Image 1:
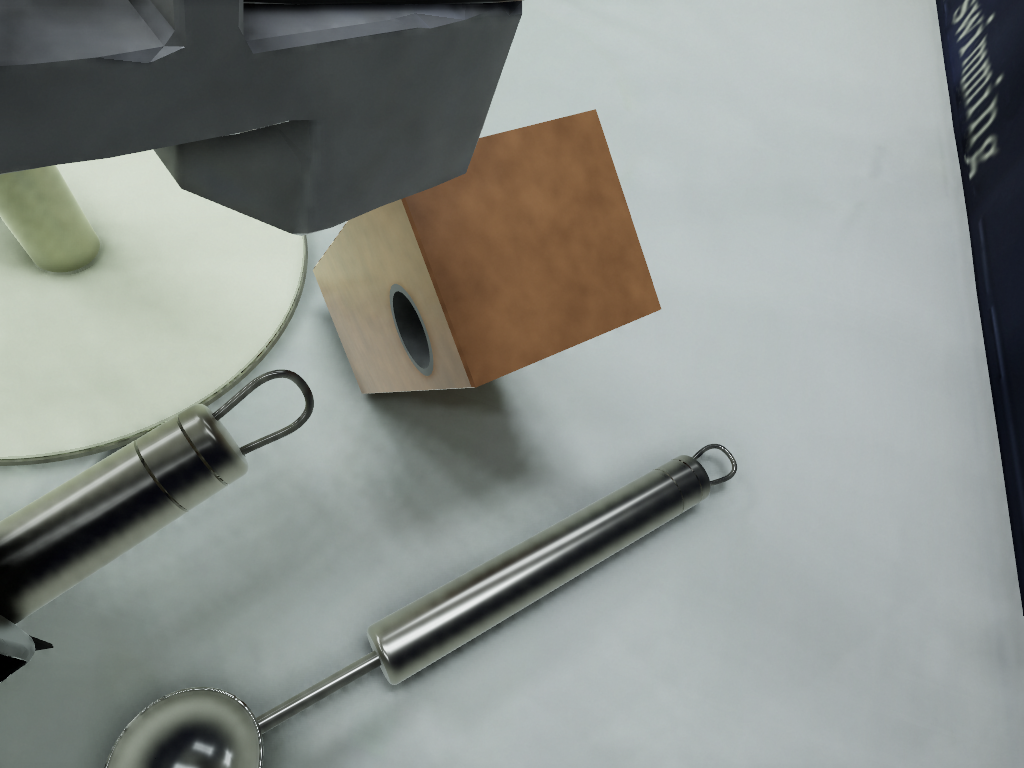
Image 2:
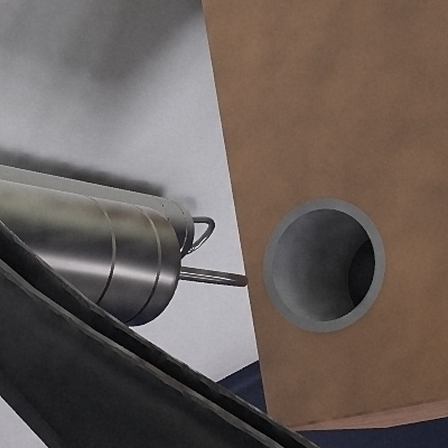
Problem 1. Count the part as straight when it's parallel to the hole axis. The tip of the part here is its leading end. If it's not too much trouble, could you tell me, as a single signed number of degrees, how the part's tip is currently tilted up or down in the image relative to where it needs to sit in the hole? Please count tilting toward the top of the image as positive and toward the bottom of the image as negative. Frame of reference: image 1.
+12°
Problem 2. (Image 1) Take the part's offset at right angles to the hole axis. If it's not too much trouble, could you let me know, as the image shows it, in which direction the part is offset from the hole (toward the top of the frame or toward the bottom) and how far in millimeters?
Toward the bottom of the frame, 3.0 mm
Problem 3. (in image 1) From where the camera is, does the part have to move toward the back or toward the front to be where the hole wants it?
back
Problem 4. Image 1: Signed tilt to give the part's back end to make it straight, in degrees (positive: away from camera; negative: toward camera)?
-4°
